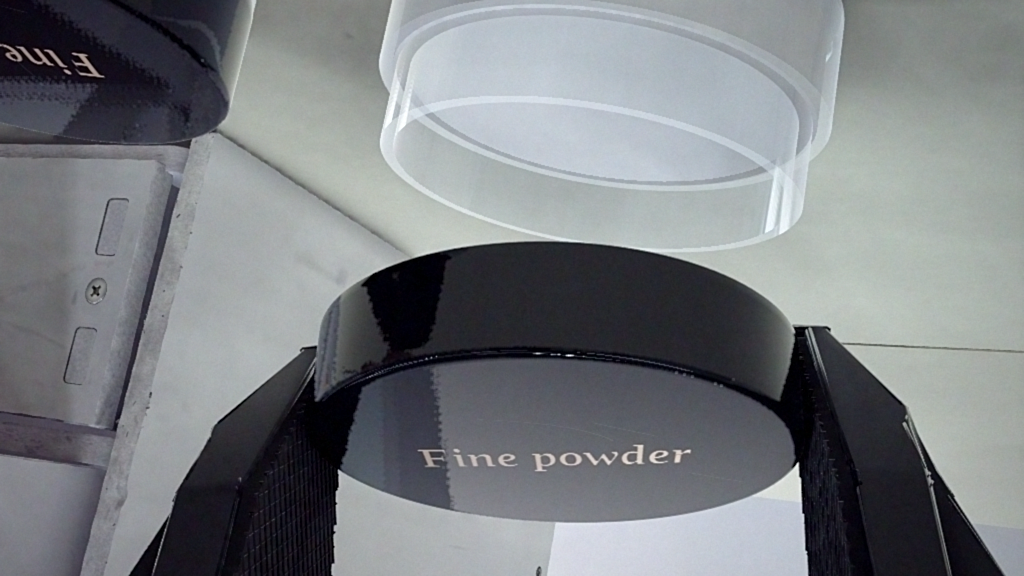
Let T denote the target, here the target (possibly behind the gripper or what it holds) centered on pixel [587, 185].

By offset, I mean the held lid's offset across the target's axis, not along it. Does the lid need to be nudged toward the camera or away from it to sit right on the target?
Toward it
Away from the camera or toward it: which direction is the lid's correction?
Toward the camera.
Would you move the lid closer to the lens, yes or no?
Yes
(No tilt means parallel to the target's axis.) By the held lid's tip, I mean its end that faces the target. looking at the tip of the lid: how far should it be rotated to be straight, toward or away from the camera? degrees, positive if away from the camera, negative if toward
-14°
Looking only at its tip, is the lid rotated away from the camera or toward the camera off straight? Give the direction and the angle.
Away from the camera, 14°
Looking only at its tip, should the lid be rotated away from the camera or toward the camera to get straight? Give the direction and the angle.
Toward the camera, 14°
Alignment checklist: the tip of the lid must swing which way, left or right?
right
